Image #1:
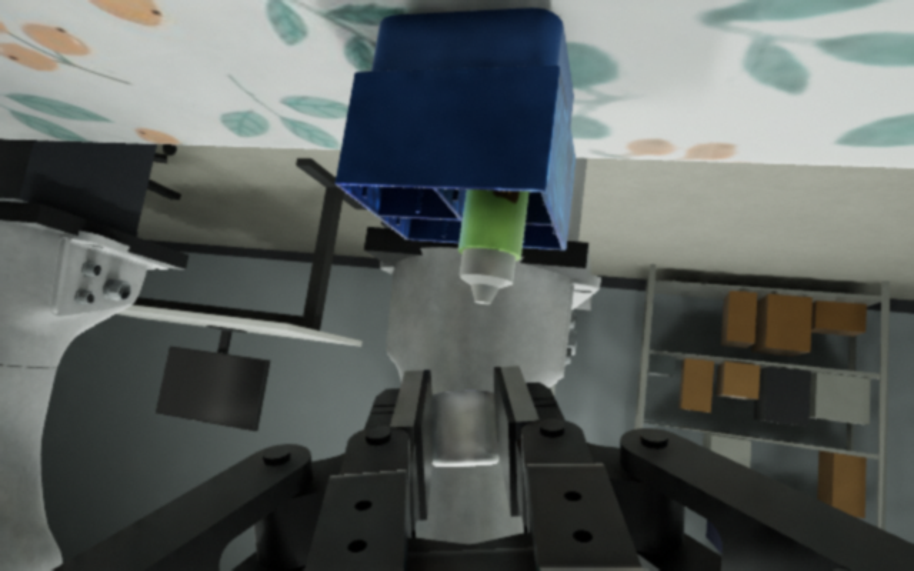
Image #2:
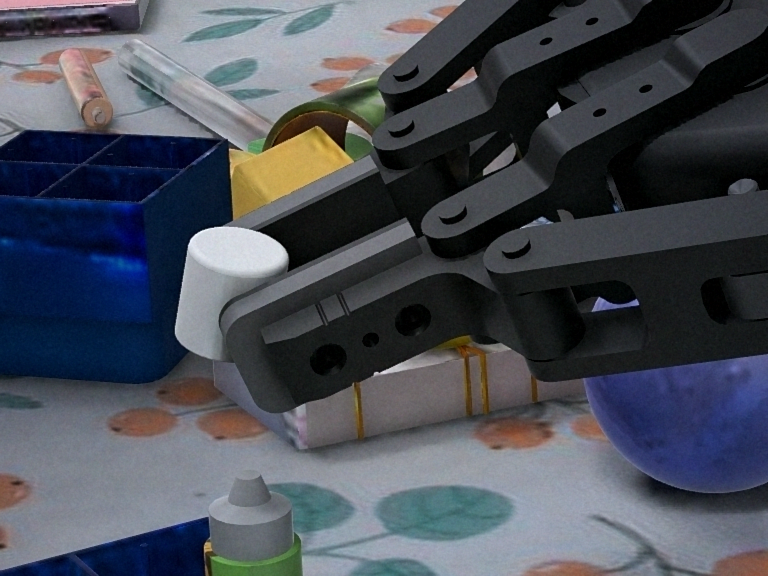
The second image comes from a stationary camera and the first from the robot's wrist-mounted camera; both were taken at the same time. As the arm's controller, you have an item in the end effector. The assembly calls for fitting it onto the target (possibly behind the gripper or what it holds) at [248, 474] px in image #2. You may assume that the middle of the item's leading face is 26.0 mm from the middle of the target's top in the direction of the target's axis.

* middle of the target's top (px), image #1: [482, 302]
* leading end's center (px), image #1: [462, 395]
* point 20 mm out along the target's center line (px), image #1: [473, 374]
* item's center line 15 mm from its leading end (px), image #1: [465, 451]
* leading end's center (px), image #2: [224, 338]
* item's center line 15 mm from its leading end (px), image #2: [236, 264]
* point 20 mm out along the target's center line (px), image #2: [241, 372]
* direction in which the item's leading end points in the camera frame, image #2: [-0.17, 0.88, 0.45]
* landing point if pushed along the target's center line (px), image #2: [232, 472]
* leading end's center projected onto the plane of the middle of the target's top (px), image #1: [475, 302]
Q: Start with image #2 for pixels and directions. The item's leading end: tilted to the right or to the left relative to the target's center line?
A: left
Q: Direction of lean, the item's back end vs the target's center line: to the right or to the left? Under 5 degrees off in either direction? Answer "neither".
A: right
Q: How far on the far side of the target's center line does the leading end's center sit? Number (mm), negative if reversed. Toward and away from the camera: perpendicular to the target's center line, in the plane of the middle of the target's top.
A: 1.7
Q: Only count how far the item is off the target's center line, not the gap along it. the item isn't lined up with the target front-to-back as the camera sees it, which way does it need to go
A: forward, toward the camera
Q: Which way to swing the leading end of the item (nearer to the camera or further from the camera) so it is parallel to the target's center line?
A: nearer
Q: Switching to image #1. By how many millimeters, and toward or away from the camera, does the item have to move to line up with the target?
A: 2.4 mm toward the camera.
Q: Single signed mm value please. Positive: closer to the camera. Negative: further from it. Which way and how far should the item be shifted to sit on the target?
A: 2.4
